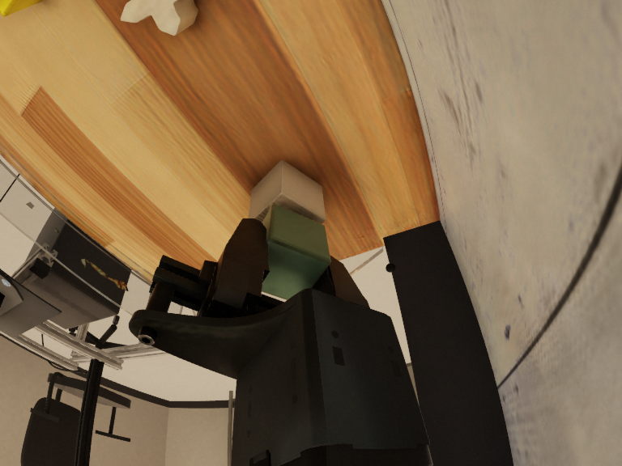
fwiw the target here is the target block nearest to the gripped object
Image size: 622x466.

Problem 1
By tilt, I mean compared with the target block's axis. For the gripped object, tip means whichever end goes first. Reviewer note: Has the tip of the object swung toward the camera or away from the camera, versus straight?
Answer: The tip has swung 13.9° away from the camera.
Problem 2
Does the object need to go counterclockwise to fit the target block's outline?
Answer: No
